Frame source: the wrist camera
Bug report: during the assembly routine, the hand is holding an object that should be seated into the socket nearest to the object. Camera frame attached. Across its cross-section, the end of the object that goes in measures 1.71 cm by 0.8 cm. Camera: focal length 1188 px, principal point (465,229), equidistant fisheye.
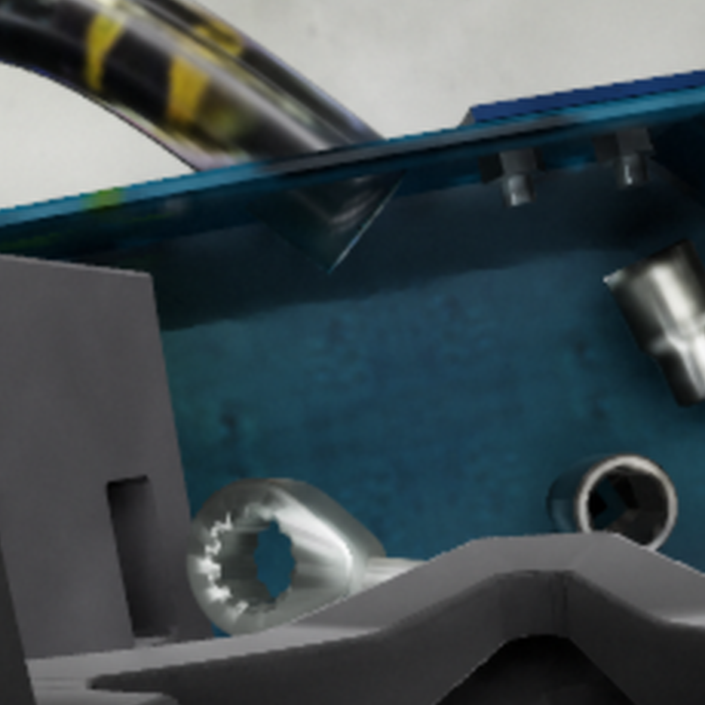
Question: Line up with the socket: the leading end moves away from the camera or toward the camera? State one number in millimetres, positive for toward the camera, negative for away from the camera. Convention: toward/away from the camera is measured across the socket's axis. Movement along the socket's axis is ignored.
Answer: -0.4

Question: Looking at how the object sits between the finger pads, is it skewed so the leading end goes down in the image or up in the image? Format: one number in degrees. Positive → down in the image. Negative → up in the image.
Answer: +1

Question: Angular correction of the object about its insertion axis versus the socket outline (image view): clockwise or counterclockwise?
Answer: counterclockwise

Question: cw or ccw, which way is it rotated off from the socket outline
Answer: cw

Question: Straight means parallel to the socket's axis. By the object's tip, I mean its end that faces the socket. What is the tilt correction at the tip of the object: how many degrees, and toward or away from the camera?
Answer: 7° toward the camera

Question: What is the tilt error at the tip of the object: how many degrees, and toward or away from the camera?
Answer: 7° away from the camera

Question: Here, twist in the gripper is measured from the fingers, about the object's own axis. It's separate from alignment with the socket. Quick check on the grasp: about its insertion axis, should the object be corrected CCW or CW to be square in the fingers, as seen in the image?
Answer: CCW

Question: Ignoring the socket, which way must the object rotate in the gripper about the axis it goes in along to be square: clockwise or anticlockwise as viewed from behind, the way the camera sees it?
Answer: anticlockwise

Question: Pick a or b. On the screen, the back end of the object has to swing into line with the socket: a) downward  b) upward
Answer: b

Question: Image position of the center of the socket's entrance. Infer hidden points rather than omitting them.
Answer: (143,560)

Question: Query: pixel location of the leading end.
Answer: (205,551)

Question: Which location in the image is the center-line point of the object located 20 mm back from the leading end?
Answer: (367,569)

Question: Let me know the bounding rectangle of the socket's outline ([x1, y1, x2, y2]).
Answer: [104, 474, 180, 651]

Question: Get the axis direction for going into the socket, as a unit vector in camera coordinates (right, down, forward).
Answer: [-0.94, 0.22, 0.25]

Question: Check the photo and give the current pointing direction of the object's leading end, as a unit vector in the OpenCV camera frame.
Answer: [-0.92, 0.04, 0.40]

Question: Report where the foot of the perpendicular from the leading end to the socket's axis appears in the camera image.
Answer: (206,553)

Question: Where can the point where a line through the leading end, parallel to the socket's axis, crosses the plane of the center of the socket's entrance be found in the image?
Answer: (141,559)
